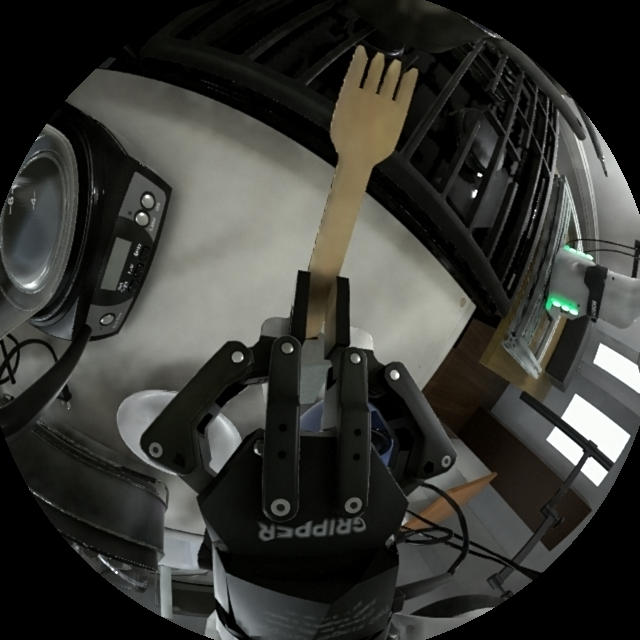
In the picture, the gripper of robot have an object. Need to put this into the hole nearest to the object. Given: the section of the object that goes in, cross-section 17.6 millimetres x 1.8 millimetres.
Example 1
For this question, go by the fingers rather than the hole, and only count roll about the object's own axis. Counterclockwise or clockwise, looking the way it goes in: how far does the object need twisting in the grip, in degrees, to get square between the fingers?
clockwise, 8.5 degrees
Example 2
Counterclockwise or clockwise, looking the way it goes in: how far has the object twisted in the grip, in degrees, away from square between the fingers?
counterclockwise, 8.5 degrees
